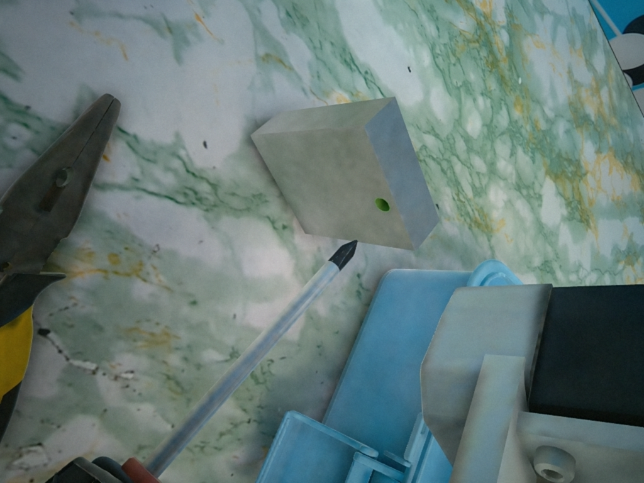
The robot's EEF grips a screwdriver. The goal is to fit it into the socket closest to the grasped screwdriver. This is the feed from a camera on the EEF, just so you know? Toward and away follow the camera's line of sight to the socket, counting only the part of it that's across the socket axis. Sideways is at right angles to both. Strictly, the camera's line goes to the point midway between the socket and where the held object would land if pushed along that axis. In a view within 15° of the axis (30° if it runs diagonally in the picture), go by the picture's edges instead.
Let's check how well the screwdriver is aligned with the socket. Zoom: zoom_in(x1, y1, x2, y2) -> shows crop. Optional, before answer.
zoom_in(320, 170, 440, 290)
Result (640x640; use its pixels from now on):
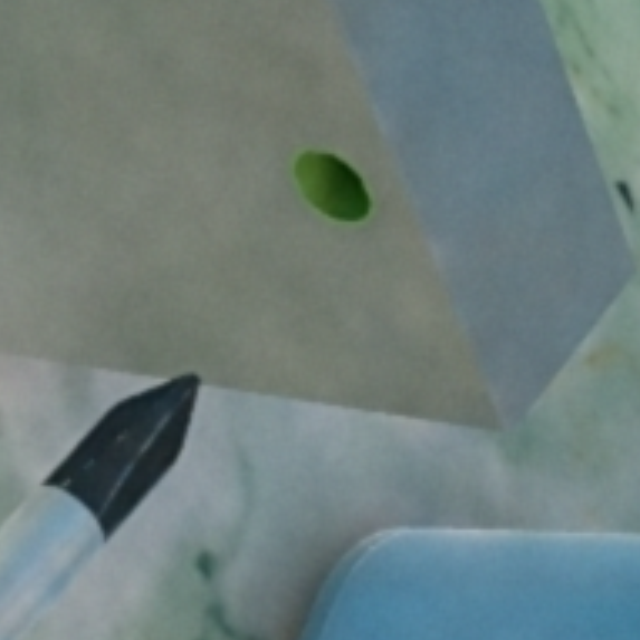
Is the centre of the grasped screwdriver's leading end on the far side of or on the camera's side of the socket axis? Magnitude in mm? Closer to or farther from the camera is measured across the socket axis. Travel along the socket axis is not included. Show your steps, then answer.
Leading end at [194, 378], socket at [332, 186]
Gap along the axis ≈ 23.0 mm
Pushed straight in, it lands at [367, 181]
Its miss has a component of 27.6 px towards the camera
Scale that way ≈ 7.95 px/mm
Offset = 27.6 / 7.95 = 3.5 mm
Answer: camera's side, 3.5 mm
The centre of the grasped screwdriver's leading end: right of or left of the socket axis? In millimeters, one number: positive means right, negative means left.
1.7
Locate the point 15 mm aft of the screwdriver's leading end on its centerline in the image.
[69, 517]
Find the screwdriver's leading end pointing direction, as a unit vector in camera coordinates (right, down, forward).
[0.61, -0.63, 0.48]
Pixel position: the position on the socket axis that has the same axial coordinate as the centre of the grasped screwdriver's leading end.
[160, 380]
